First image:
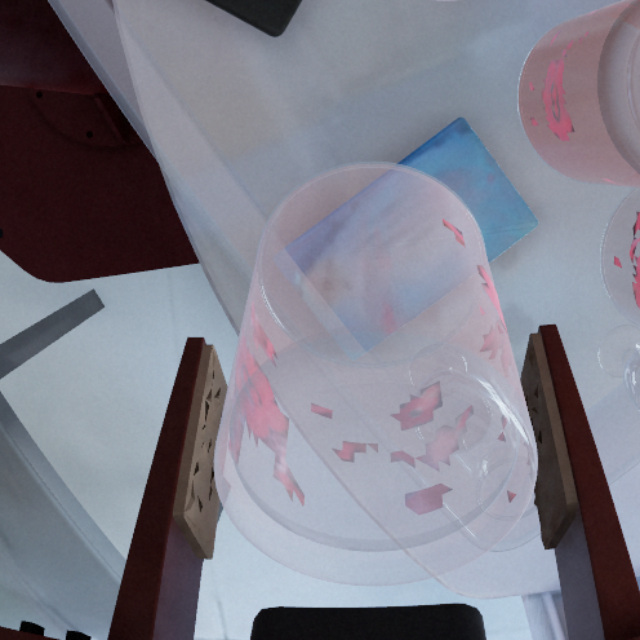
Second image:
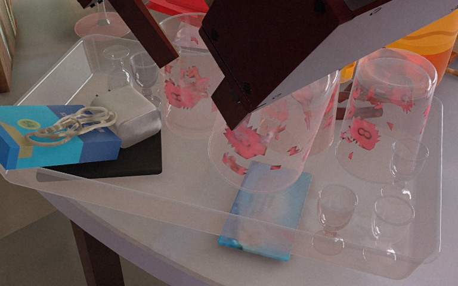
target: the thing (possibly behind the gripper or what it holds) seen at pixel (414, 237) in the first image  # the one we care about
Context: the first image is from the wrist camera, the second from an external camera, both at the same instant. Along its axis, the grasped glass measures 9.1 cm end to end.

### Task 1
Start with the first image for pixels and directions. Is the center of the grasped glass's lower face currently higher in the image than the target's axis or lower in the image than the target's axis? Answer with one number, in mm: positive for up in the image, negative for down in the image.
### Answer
-0.2
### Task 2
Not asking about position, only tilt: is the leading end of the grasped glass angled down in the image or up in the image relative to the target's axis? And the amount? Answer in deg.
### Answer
Up, 15°
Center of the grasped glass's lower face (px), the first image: (371, 271)
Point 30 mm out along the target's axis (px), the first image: (420, 251)
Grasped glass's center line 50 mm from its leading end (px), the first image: (374, 368)
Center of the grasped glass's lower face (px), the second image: (256, 152)
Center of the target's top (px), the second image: (269, 202)
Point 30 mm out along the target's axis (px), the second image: (271, 174)
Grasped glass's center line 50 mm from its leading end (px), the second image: (272, 105)
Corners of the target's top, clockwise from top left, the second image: (251, 159), (313, 173), (290, 253), (219, 235)
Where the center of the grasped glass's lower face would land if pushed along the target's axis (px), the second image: (252, 211)
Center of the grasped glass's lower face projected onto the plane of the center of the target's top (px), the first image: (369, 237)
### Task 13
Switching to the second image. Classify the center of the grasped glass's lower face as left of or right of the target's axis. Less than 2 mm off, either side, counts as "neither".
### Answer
Left
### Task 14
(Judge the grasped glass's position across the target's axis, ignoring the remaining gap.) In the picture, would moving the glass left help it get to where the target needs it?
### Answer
No
